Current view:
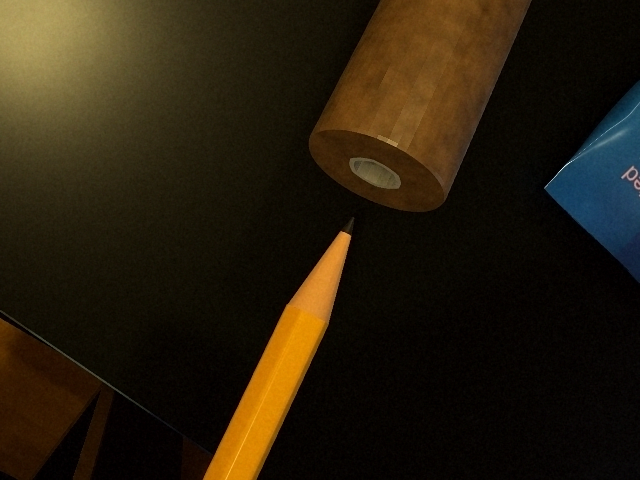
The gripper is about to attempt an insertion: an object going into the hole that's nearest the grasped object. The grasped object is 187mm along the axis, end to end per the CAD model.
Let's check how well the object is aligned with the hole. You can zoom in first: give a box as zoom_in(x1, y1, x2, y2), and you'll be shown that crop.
zoom_in(150, 110, 470, 430)
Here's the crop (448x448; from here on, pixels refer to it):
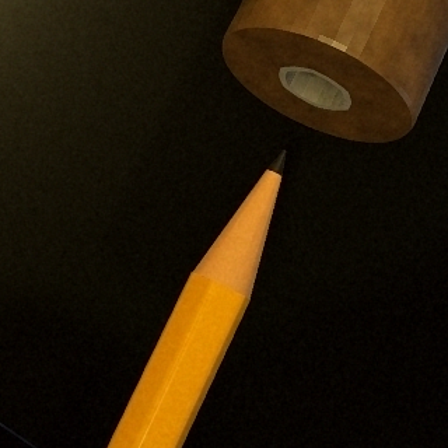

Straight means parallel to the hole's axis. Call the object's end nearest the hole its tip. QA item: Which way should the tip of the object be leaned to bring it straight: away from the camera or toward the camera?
The tip should be leaned 6.9° away from the camera.

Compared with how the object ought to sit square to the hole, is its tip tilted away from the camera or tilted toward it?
Toward it

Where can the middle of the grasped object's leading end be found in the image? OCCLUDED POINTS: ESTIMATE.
(284, 150)

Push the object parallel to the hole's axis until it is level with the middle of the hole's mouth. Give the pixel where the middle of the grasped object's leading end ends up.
(320, 76)

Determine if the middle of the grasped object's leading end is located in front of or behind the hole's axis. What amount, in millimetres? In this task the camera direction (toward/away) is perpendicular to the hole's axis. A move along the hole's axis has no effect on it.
In front, 4 mm

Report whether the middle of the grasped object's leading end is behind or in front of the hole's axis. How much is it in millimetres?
In front, 4 mm

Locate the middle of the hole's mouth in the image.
(314, 89)

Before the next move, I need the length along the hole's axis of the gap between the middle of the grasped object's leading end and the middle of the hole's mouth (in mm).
10 mm

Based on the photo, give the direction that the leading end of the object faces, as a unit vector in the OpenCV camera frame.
[0.43, -0.89, 0.16]
